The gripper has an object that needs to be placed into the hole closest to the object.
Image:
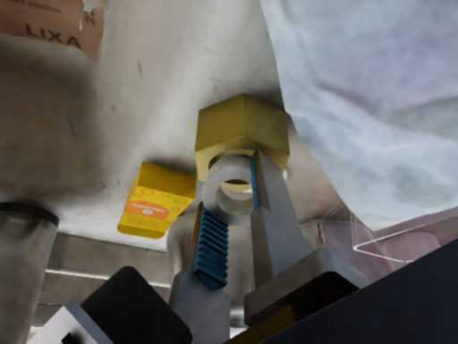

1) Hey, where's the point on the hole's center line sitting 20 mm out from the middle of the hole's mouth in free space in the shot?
[240, 199]
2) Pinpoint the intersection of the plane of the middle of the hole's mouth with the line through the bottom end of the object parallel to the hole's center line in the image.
[239, 168]
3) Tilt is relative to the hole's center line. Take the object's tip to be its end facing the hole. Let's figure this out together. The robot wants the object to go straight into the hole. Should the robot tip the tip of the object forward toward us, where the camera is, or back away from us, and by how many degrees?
Forward toward us, 30.6 degrees.
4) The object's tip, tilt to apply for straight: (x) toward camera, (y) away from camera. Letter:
x
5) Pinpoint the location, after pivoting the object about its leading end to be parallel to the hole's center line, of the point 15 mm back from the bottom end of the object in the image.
[239, 207]
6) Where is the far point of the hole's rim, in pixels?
[240, 184]
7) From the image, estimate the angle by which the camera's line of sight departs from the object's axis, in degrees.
29.9°
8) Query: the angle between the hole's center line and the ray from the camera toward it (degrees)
57.2°
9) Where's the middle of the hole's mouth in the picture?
[240, 168]
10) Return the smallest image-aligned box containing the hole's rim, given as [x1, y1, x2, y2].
[208, 149, 273, 184]
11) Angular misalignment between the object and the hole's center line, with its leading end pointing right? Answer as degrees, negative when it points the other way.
+5.5
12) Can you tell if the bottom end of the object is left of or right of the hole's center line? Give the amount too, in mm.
Left, 0.6 mm
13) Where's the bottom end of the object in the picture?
[239, 183]
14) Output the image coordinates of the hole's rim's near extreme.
[240, 149]
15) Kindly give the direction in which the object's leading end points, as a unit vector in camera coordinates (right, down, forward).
[0.13, -0.45, 0.88]
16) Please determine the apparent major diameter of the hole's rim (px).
65 px
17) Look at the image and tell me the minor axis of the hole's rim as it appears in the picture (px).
35 px
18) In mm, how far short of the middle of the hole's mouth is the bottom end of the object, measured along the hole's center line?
9.7 mm
